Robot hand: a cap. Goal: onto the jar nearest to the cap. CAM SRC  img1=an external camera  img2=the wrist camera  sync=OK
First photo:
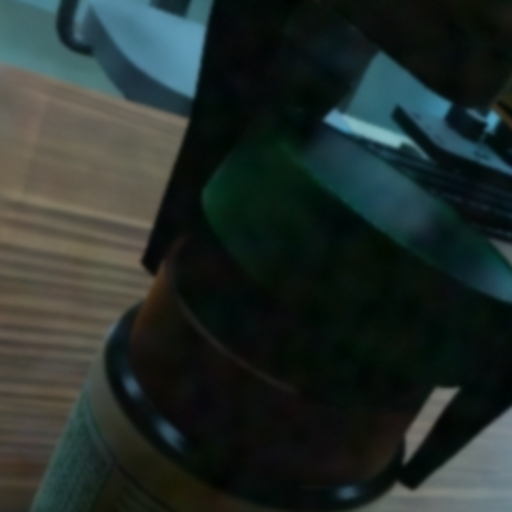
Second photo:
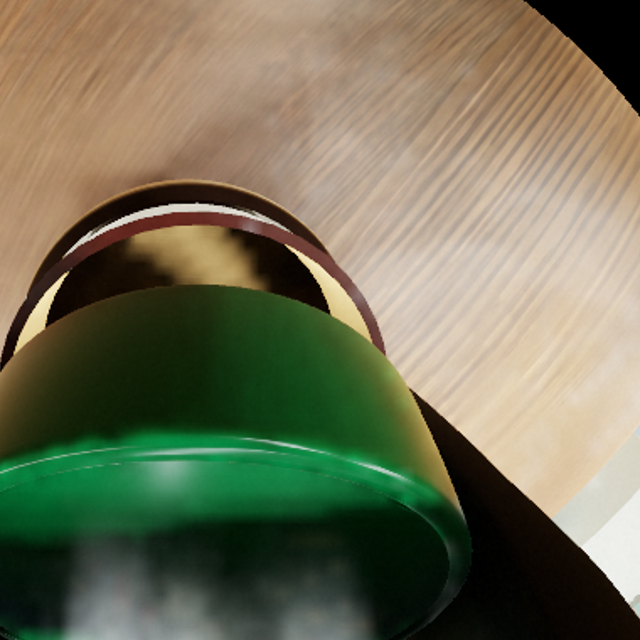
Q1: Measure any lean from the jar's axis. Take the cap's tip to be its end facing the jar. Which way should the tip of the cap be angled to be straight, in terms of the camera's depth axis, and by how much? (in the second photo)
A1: Away from the camera, 8°
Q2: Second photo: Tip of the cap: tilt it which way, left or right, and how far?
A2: 5° to the left
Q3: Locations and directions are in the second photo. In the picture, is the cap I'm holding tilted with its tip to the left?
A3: No
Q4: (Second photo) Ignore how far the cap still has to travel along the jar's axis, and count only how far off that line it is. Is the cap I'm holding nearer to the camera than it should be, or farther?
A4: It's farther than it should be.
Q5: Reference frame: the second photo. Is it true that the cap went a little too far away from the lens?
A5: Yes
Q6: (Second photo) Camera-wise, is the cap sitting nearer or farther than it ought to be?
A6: farther
